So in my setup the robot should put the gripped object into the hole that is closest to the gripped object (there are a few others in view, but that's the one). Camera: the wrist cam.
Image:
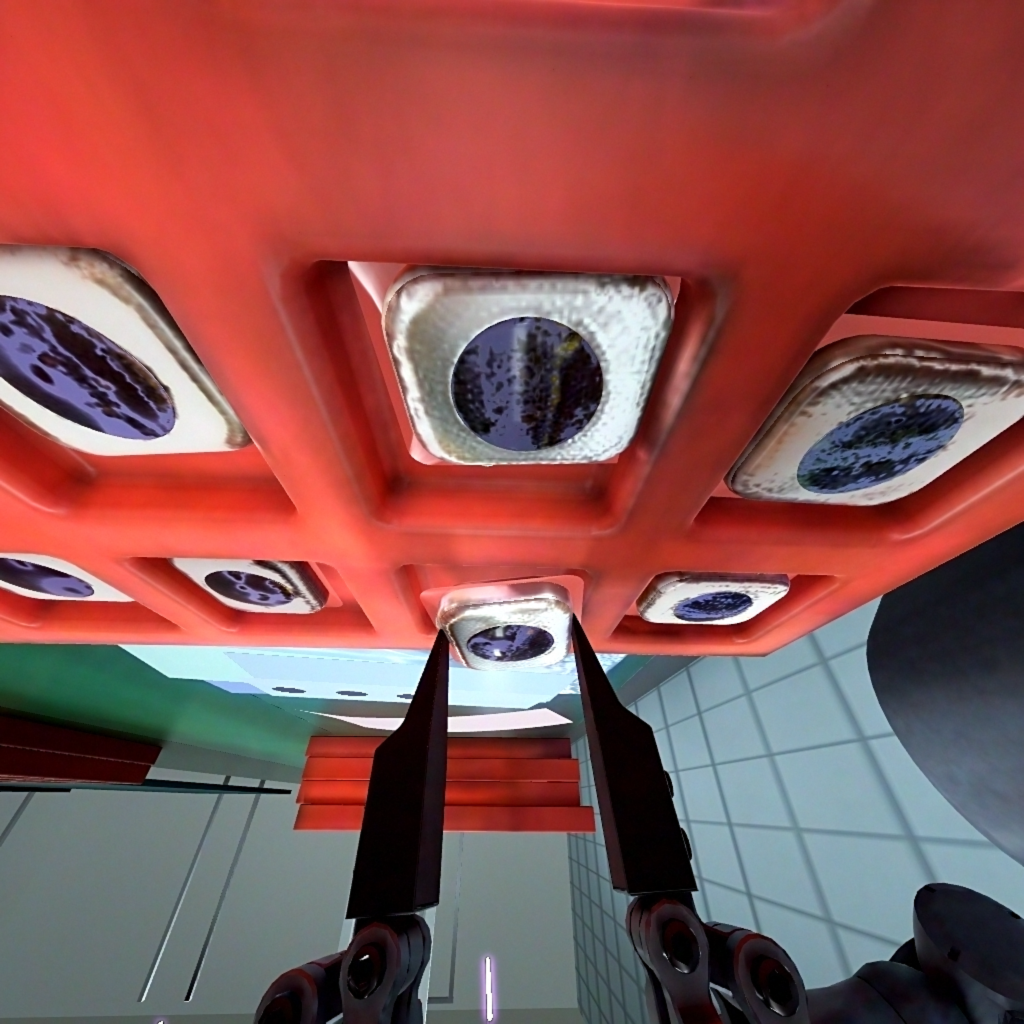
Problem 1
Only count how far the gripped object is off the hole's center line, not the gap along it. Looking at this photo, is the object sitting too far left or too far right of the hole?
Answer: It's sitting too far right.
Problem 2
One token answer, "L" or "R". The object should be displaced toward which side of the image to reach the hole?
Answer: L
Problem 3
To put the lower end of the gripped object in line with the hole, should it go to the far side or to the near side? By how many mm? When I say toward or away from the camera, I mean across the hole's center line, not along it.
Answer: Far side, 9.2 mm
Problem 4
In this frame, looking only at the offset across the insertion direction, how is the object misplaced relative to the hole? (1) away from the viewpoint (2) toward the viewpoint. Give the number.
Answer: 2
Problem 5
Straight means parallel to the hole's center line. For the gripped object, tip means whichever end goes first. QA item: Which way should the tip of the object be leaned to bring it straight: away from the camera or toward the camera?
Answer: The tip should be leaned 5° toward the camera.
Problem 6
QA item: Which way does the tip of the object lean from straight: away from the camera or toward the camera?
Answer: The tip leans 5° away from the camera.
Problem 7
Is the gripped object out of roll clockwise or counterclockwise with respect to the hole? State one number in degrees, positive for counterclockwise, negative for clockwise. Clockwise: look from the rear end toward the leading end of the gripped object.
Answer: 9
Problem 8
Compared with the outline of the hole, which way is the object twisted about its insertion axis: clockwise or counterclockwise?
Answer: It's twisted counterclockwise.
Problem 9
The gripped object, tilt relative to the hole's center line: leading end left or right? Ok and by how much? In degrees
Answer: Left, 3°
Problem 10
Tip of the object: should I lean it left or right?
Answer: Right.
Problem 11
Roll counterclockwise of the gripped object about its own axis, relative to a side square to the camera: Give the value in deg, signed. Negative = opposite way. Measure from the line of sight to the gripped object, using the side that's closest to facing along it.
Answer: 5
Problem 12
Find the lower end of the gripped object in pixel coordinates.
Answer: (509, 614)
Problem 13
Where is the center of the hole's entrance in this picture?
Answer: (494, 609)
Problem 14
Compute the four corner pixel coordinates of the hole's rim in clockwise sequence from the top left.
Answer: (391, 563), (597, 570), (564, 640), (420, 637)
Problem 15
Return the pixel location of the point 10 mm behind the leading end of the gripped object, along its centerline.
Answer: (510, 644)
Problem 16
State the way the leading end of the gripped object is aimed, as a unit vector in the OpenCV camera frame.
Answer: [-0.05, -0.73, 0.68]
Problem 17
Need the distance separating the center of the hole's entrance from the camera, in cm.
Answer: 13.3 cm
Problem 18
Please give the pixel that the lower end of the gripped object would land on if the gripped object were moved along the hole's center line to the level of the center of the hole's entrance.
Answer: (509, 598)
